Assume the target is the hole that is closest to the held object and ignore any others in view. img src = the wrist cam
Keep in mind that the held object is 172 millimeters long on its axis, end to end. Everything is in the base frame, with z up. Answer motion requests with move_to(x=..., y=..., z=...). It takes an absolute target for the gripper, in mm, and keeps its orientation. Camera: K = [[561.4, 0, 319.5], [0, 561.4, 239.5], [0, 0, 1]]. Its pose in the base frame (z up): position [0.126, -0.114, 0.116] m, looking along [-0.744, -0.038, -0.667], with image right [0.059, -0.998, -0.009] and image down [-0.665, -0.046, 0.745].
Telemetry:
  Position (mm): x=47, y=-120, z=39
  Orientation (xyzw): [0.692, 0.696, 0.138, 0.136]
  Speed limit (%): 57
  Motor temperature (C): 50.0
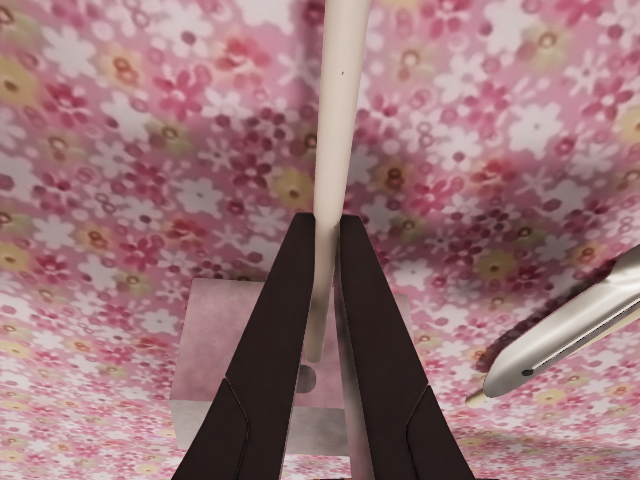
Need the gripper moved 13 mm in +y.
move_to(x=47, y=-107, z=39)
